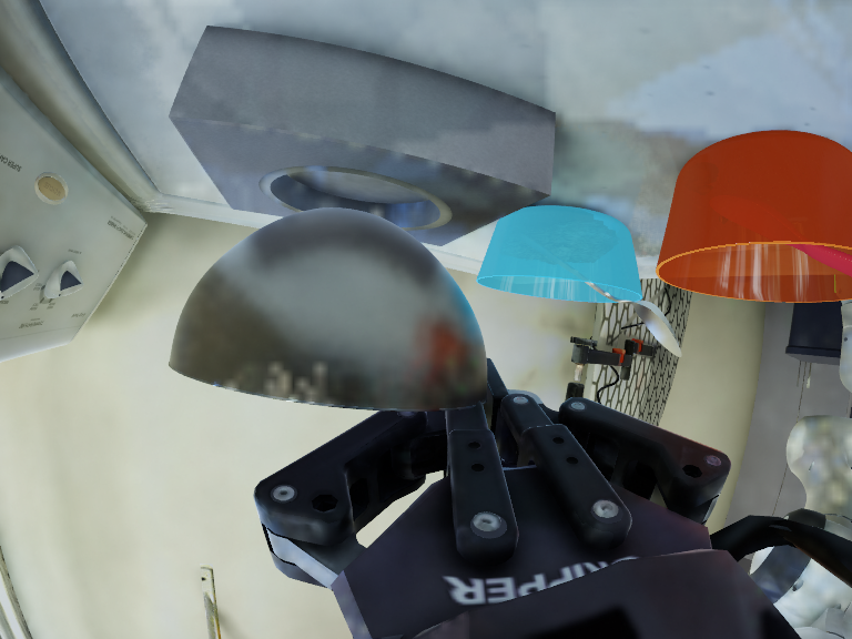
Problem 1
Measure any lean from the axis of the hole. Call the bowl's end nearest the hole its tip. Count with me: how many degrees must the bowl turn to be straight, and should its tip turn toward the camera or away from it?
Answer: 3 degrees, toward the camera.

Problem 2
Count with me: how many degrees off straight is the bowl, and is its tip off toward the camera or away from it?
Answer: 3 degrees, away from the camera.

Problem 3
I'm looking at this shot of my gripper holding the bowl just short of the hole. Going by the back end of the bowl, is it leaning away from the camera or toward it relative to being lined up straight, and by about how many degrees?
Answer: Toward the camera, 3°

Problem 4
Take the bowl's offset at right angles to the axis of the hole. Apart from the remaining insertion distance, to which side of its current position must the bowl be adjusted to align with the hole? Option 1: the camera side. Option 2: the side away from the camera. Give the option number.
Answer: 2
